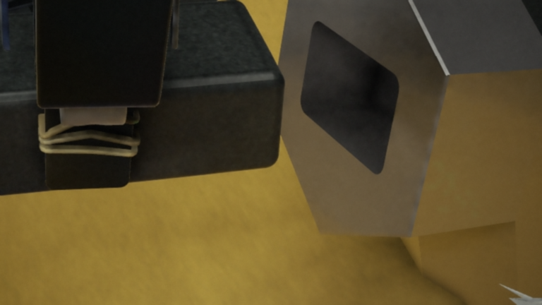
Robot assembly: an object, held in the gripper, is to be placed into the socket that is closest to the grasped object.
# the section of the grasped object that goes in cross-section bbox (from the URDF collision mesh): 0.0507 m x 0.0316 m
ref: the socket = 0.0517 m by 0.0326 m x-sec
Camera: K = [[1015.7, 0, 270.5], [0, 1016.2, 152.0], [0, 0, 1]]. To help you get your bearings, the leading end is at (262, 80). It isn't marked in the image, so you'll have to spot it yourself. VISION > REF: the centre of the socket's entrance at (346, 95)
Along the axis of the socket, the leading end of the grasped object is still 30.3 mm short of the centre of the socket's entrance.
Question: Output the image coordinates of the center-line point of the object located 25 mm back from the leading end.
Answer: (180, 86)
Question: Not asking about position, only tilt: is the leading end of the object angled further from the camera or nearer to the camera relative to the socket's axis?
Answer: Nearer
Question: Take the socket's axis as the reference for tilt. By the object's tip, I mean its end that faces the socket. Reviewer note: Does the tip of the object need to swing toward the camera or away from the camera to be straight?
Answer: The tip needs to swing 13.4° away from the camera.
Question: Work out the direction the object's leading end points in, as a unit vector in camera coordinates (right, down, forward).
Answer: [0.96, -0.10, 0.26]
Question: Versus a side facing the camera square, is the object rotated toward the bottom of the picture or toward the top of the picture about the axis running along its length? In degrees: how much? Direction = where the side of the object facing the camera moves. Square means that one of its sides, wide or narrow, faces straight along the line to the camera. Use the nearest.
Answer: Down, 31.9°
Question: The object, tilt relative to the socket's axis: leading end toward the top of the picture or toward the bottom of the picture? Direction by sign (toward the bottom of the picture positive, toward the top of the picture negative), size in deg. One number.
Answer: -0.9
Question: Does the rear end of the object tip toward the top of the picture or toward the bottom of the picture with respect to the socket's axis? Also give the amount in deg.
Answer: Down, 0.9°
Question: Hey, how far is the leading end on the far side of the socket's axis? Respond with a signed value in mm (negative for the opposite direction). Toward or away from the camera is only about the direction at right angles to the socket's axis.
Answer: -1.9
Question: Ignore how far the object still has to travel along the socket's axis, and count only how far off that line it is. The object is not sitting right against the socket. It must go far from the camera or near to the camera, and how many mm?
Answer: Far from the camera, by 1.9 mm.
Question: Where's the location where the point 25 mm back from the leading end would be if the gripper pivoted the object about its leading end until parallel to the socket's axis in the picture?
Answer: (185, 84)
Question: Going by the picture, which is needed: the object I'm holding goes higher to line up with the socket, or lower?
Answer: lower
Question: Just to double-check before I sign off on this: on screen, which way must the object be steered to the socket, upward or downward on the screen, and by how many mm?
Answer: Downward, 6.2 mm
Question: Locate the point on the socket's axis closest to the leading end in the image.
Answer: (261, 101)
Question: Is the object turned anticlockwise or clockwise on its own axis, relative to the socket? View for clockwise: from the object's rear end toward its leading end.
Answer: Clockwise
